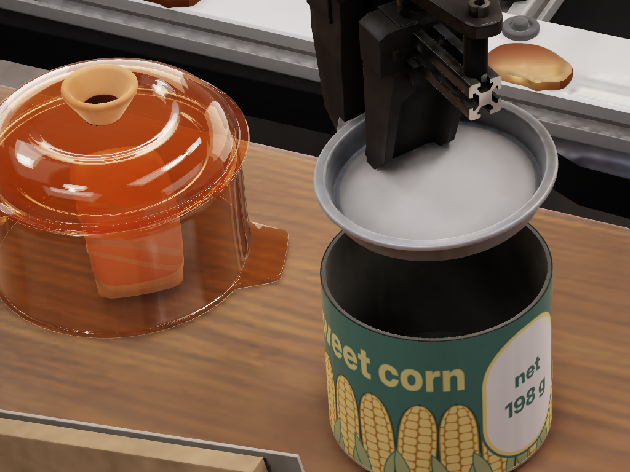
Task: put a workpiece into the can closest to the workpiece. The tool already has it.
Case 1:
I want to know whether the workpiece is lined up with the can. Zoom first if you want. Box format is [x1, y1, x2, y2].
[260, 20, 630, 390]
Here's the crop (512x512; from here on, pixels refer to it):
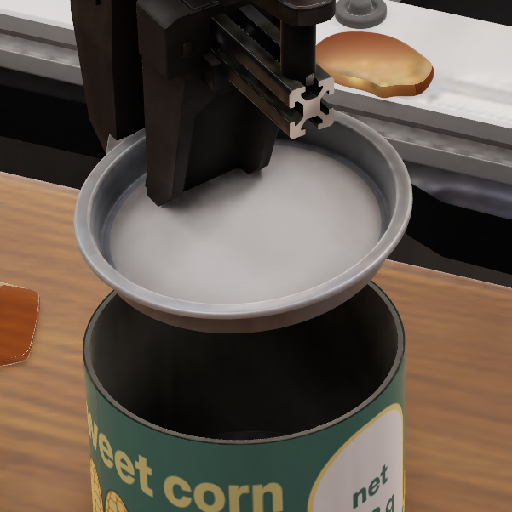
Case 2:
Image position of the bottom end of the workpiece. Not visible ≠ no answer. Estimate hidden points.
(245, 235)
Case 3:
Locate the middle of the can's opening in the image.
(243, 342)
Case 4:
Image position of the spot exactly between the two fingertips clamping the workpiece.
(175, 157)
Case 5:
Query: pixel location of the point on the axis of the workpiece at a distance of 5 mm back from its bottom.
(243, 216)
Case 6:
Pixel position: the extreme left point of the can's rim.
(88, 346)
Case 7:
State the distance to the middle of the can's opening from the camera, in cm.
70.5 cm
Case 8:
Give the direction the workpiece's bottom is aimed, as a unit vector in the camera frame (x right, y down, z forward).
[0.13, 0.76, 0.64]
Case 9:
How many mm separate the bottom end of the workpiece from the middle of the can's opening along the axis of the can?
22.6 mm
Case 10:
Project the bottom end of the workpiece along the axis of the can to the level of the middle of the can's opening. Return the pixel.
(248, 325)
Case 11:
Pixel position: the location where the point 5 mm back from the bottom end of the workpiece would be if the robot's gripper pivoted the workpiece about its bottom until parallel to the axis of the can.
(245, 215)
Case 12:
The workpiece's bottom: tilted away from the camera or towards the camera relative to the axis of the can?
away
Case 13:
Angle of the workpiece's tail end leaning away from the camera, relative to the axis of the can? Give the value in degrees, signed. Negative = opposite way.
-3
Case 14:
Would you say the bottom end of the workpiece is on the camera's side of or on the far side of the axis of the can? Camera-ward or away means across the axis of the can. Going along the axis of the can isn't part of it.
far side
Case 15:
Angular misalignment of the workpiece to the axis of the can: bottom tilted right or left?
right
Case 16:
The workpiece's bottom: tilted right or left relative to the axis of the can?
right
